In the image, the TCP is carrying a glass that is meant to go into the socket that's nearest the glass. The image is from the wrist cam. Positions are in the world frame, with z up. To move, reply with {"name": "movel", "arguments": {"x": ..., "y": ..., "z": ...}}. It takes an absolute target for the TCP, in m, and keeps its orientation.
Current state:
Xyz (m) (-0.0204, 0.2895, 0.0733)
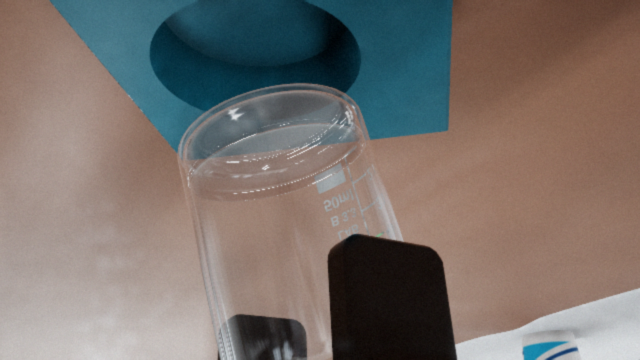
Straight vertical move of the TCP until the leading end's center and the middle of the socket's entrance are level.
{"name": "movel", "arguments": {"x": -0.0204, "y": 0.2895, "z": 0.0681}}
